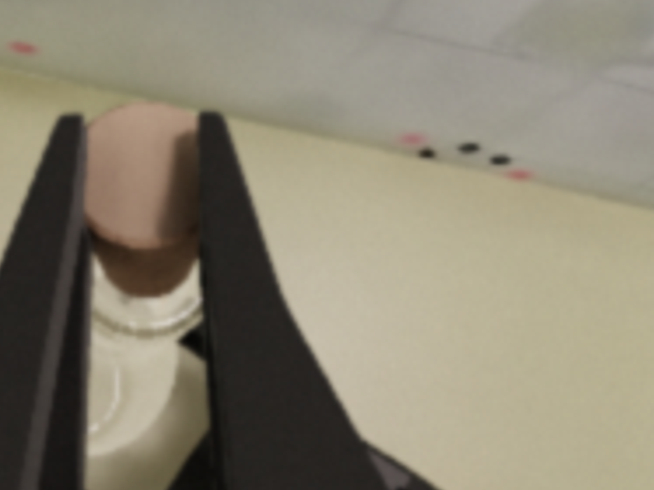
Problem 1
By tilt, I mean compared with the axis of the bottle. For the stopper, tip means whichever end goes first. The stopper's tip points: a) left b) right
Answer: b
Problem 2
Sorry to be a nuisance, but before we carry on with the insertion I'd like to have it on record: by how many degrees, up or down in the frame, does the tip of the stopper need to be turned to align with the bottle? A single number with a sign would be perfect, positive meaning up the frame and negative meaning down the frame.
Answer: +8°
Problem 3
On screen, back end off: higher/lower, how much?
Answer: Higher, 8°
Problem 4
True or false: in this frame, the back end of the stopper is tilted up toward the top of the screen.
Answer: True
